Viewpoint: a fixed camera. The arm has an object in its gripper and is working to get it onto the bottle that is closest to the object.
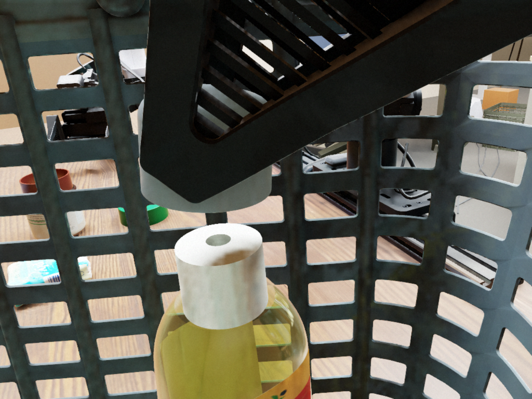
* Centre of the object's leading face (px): (207, 186)
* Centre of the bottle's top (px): (218, 240)
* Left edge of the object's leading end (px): (141, 188)
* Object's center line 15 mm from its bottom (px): (207, 131)
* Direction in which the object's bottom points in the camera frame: [-0.05, 0.92, 0.38]
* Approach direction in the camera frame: [0.07, 0.92, 0.39]
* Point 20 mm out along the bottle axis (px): (210, 180)
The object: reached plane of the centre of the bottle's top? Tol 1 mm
No
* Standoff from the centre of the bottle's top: 22.9 mm
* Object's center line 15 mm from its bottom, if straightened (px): (200, 131)
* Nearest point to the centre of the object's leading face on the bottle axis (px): (209, 171)
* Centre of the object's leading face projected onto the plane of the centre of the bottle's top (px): (217, 260)
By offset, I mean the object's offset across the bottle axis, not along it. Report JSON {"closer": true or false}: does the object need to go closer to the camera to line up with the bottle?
{"closer": false}
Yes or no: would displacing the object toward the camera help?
No
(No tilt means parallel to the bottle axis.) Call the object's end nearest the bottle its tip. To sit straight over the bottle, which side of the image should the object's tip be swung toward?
Right
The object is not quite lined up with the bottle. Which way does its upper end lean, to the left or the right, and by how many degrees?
To the right, 6.4°
